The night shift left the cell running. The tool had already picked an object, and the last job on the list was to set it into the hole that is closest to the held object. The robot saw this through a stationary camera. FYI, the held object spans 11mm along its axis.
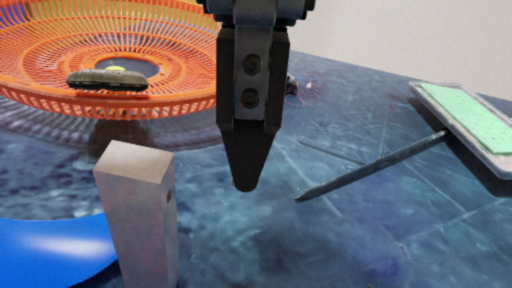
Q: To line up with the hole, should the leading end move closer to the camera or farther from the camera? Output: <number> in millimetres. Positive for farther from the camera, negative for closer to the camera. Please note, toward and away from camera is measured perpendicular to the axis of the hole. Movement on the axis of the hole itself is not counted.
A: 1.8
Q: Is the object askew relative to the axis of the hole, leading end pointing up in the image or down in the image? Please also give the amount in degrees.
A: up, 2°
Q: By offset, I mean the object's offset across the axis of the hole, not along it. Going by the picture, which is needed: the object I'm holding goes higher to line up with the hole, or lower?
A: lower
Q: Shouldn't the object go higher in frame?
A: No
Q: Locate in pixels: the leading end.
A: (230, 178)
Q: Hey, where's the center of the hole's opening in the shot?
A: (169, 194)
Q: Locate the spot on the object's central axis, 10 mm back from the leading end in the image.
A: (256, 184)
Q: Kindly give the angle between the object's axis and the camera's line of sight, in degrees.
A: 86°
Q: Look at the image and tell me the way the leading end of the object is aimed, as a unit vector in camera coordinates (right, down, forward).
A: [-0.97, -0.23, 0.02]
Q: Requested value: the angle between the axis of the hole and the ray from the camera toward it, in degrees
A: 77°
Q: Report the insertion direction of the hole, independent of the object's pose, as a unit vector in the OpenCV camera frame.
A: [-0.98, -0.20, 0.03]
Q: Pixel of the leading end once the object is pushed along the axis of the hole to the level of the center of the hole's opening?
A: (175, 167)
